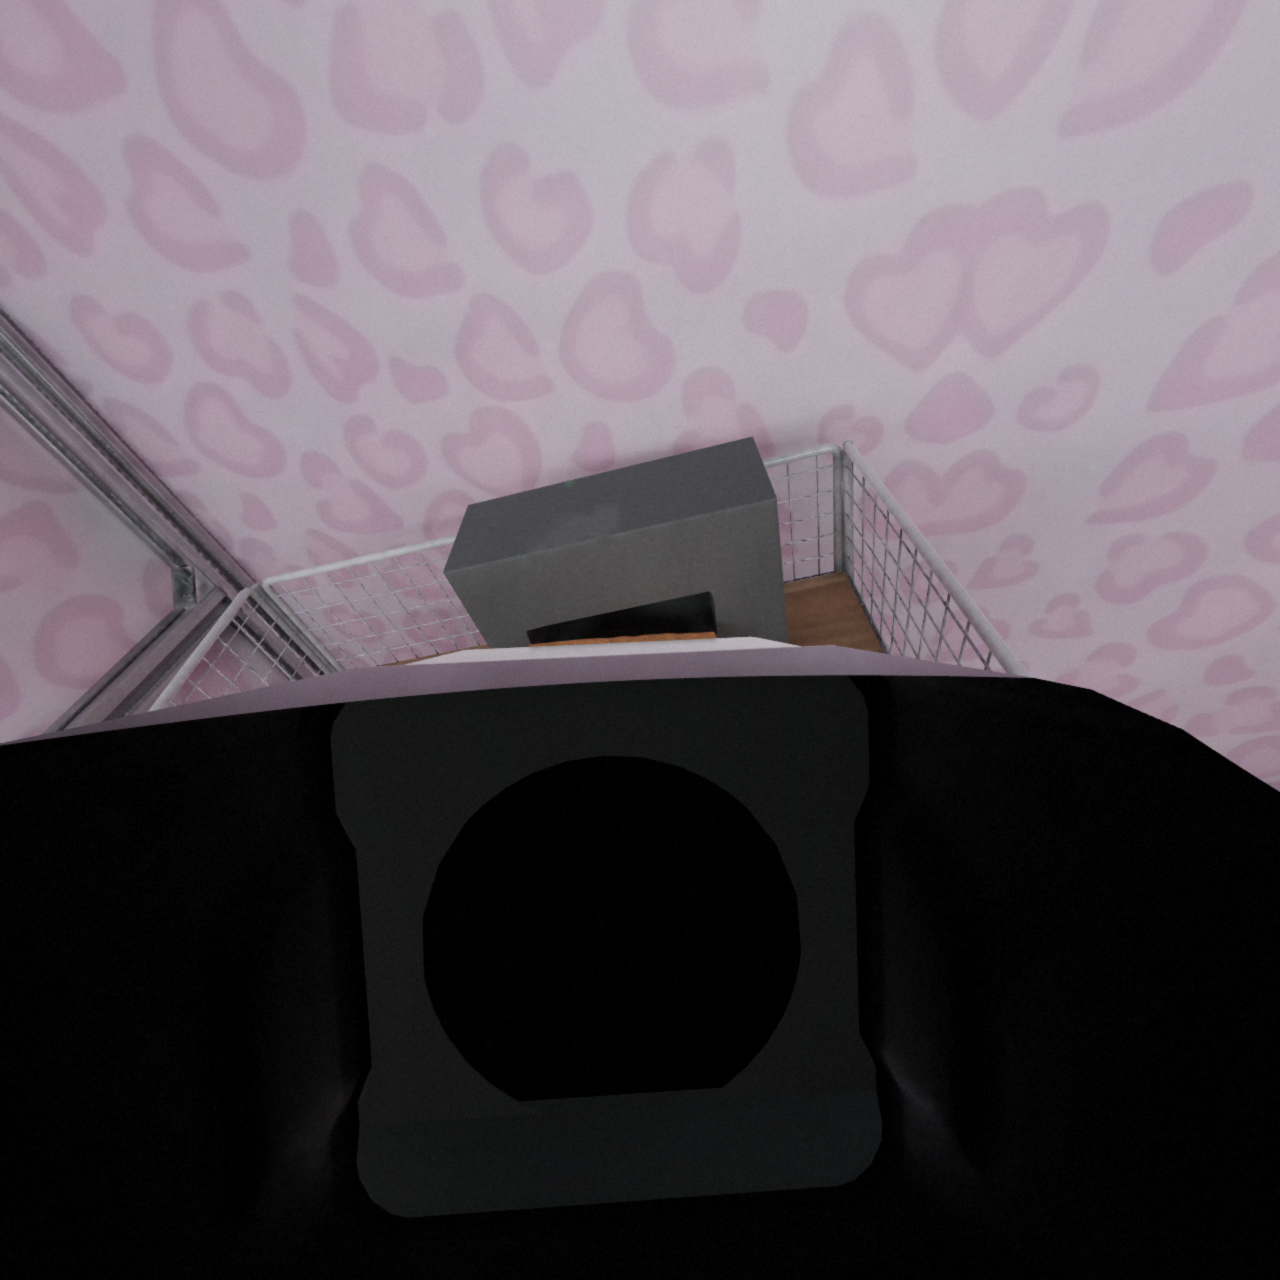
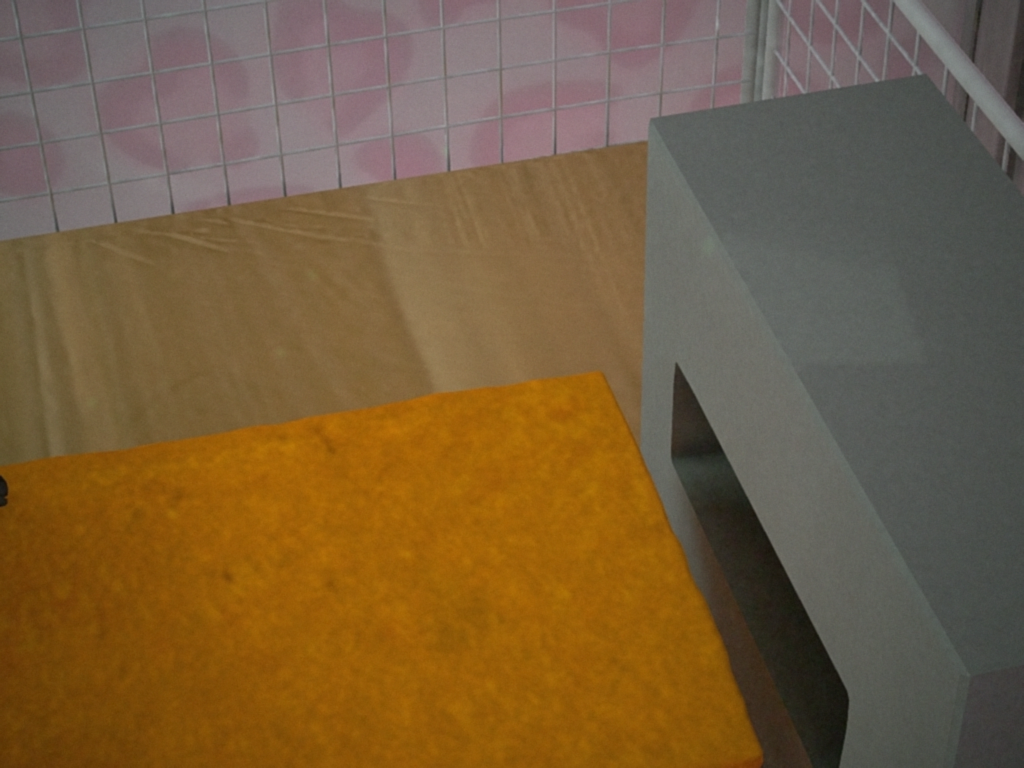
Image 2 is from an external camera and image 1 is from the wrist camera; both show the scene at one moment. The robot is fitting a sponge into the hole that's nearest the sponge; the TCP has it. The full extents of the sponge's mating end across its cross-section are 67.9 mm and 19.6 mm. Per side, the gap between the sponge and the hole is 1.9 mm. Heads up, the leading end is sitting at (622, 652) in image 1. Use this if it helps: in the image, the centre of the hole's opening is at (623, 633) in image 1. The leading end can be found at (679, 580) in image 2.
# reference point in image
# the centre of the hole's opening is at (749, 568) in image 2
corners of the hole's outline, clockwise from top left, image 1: (523, 629), (711, 591), (720, 636), (545, 669)
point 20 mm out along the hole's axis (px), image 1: (623, 671)
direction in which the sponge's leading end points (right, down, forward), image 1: [-0.05, -0.65, 0.76]
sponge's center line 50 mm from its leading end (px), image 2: (336, 646)
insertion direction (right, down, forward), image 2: [0.97, -0.18, 0.18]
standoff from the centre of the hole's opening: 10.4 mm
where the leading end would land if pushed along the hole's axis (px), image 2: (749, 566)
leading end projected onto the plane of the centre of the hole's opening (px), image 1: (622, 633)
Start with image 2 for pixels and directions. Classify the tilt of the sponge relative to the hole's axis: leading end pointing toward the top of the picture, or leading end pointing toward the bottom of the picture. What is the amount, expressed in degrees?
down, 1°
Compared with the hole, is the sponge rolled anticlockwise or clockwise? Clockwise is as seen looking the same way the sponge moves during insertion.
clockwise
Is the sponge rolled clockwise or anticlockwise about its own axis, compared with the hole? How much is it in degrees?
clockwise, 12°
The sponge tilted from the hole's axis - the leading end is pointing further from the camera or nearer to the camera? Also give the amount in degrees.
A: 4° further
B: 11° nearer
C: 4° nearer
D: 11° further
A
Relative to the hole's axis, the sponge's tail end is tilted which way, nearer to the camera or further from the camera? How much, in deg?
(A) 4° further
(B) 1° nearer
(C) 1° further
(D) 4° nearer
D
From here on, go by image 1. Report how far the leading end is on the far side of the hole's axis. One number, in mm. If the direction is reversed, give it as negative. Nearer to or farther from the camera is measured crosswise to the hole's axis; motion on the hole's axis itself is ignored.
-0.1
